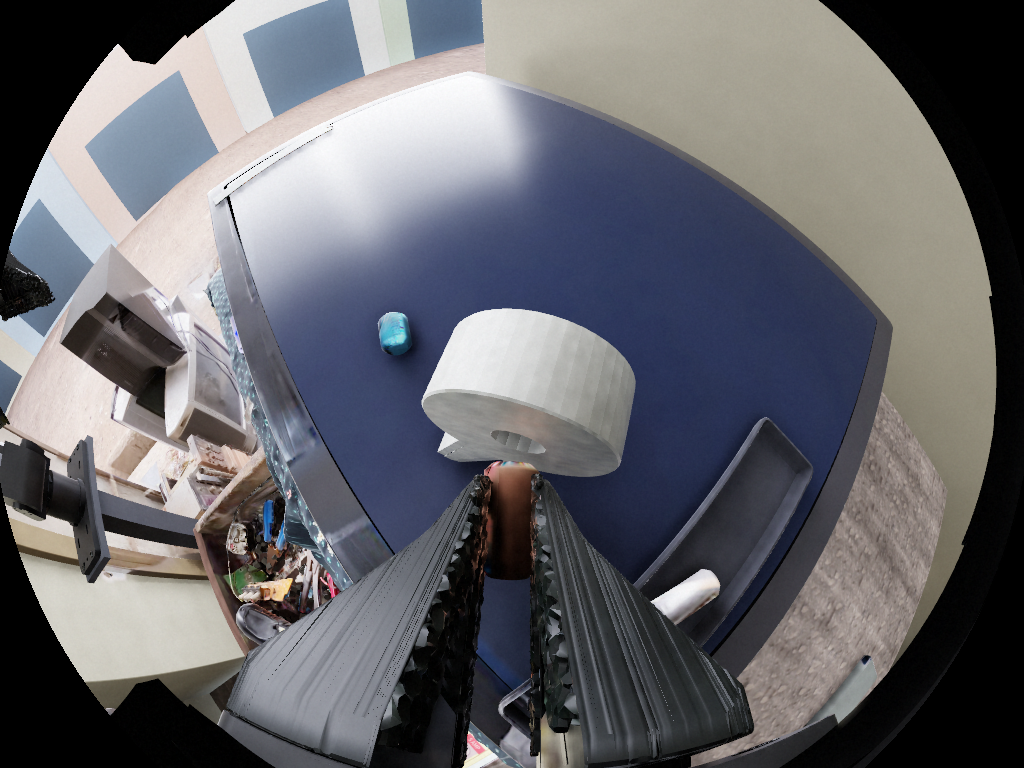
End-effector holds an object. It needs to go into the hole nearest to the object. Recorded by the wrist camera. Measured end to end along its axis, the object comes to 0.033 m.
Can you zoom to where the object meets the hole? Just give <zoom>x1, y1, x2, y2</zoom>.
<zoom>410, 390, 640, 620</zoom>
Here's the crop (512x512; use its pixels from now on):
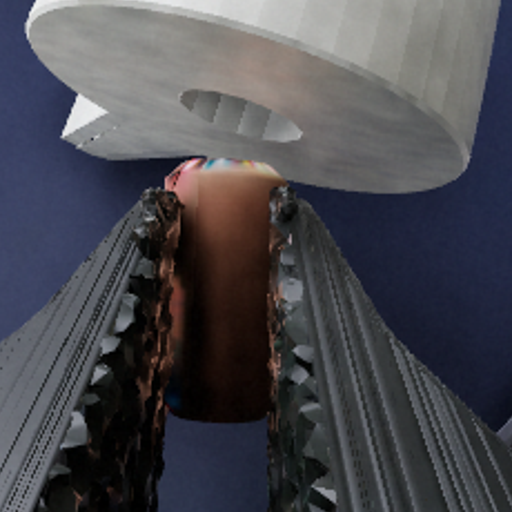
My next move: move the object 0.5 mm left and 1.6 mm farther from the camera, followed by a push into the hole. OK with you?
No. Swing the object's tail end 15° left and 3° closer to the camera, pivoting on its leading end. Then make that move, and slide it straight in.
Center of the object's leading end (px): (227, 165)
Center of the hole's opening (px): (239, 117)
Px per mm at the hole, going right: 7.4
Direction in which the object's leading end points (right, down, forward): [0.04, -0.93, 0.37]
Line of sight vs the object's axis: 81°
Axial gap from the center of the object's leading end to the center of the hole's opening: 7.2 mm
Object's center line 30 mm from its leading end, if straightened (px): (153, 383)
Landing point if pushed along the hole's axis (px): (244, 115)
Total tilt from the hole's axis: 16°
